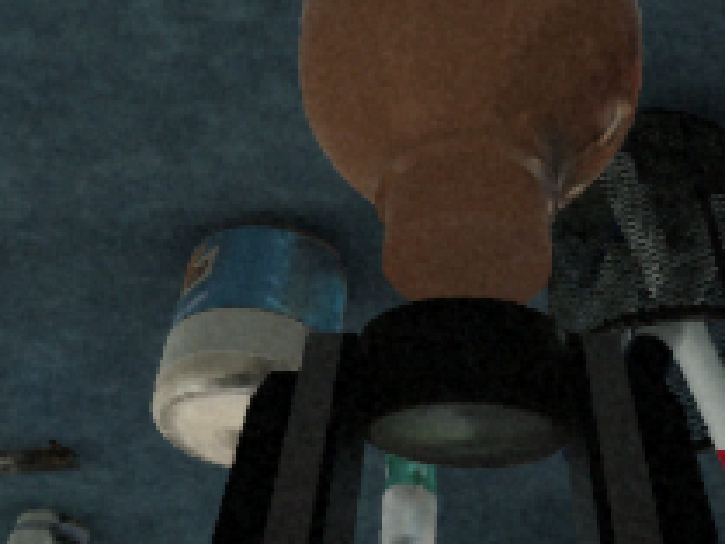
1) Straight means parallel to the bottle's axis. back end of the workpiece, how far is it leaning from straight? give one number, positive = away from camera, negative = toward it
+9°

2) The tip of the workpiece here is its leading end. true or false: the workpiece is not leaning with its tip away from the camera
true

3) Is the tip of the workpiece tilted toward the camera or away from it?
toward

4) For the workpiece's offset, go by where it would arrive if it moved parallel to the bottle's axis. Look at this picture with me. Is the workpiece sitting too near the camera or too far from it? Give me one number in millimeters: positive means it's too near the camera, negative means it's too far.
-2.9 mm

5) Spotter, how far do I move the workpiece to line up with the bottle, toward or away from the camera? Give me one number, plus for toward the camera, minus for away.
+2.9 mm
